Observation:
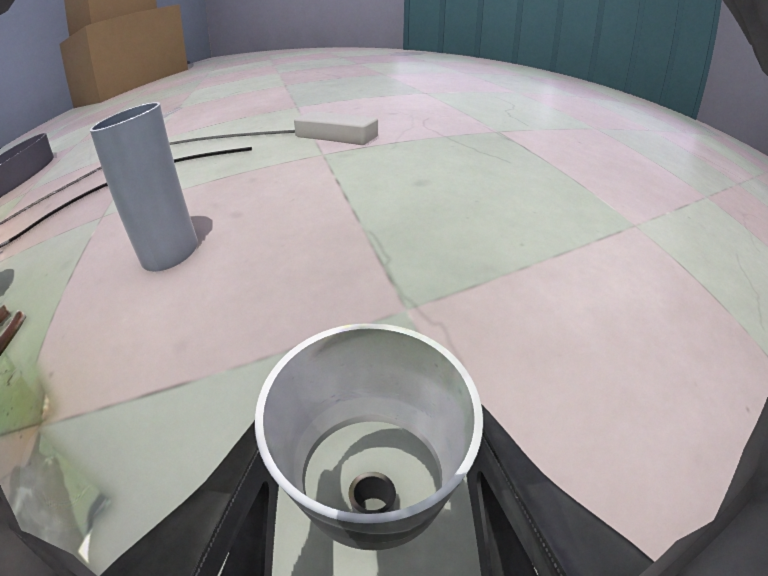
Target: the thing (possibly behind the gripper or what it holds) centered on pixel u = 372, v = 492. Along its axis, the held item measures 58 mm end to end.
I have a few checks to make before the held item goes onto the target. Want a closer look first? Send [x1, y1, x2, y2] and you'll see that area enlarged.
[220, 346, 450, 576]
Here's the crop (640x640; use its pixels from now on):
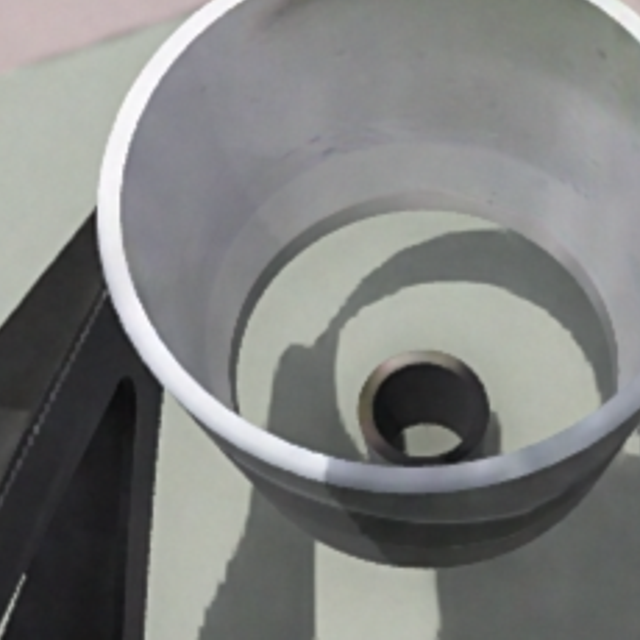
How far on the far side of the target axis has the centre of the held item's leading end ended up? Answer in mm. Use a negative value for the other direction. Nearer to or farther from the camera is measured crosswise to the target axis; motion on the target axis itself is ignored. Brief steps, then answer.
Lower end at (424, 374), target at (423, 408)
Gap along the axis ≈ 6.0 mm
Pushed straight on, it lands at (425, 386)
Its miss has a component of 21.5 px farther from the camera
Scale that way ≈ 6.7 px/mm
Offset = 21.5 / 6.7 = 3.2 mm
Answer: 3.2
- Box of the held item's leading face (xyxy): [223, 199, 627, 568]
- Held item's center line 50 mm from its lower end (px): (414, 216)
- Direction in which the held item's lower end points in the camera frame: [-0.01, 0.73, 0.68]
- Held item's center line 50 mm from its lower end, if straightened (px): (414, 211)
